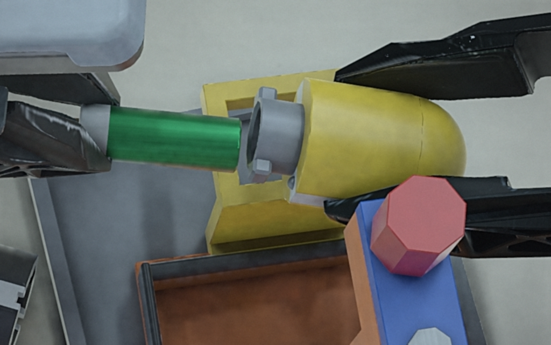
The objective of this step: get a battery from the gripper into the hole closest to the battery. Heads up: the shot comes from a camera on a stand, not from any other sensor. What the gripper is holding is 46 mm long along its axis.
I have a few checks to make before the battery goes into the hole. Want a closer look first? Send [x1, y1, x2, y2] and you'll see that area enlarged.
[40, 20, 290, 270]
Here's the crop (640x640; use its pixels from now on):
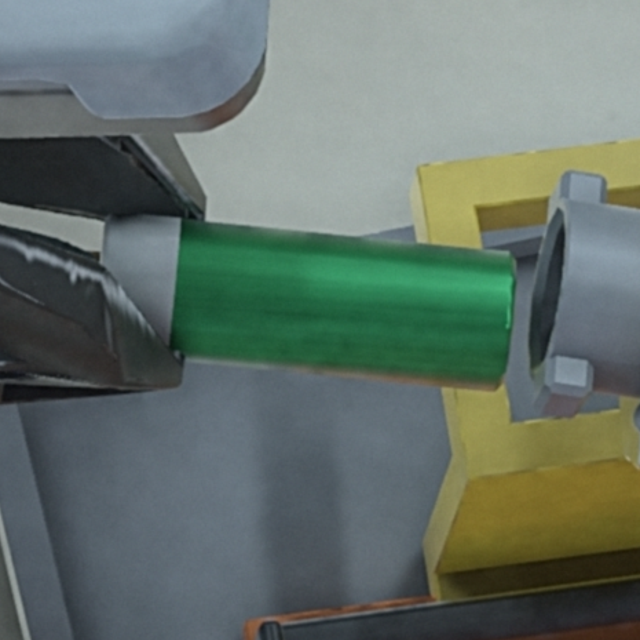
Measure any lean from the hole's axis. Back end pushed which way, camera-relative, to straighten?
Toward the camera.
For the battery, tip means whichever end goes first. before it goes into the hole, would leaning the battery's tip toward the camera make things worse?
yes
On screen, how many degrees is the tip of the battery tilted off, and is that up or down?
3°, up
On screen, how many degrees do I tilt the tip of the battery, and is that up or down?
3°, down
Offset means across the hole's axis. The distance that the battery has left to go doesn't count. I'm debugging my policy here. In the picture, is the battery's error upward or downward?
Downward
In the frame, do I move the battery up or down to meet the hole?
up
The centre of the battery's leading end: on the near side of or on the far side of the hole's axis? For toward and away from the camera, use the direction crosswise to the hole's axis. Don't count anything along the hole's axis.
Far side
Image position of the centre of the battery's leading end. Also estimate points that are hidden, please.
x=509, y=322
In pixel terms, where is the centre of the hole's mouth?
x=547, y=289
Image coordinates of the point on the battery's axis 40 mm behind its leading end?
x=135, y=285
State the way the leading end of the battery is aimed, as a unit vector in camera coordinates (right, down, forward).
[0.99, 0.10, 0.10]
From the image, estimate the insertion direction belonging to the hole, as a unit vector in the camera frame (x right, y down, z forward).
[0.97, 0.15, 0.17]
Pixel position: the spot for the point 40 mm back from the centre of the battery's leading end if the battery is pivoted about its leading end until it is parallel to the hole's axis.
x=139, y=266
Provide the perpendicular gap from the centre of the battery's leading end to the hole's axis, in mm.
5 mm
